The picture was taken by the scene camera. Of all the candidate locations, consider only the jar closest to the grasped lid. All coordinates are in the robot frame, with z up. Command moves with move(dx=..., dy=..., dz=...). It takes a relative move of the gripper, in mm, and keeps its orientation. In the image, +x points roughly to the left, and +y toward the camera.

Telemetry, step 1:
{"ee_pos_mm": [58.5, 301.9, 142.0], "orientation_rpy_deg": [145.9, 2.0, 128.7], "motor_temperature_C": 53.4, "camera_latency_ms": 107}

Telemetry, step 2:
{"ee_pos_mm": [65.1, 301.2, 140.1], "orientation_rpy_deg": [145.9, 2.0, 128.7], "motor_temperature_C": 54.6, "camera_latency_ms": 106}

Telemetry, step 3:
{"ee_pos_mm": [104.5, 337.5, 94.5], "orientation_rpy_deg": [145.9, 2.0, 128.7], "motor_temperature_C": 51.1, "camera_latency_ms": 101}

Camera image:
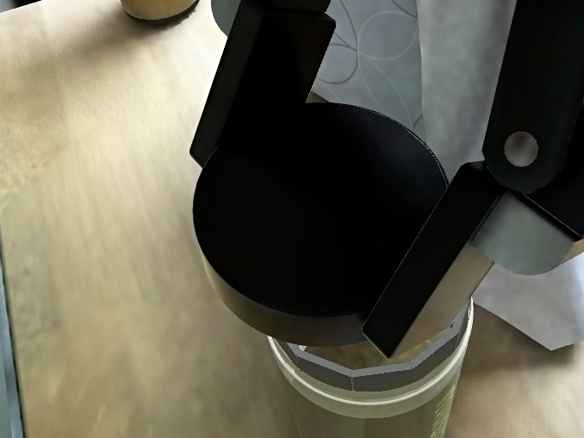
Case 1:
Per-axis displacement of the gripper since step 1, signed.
[46.0, 35.6, -47.5]
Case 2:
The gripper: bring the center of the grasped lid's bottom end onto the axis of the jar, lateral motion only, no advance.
move(dx=-8.1, dy=6.9, dz=0.0)
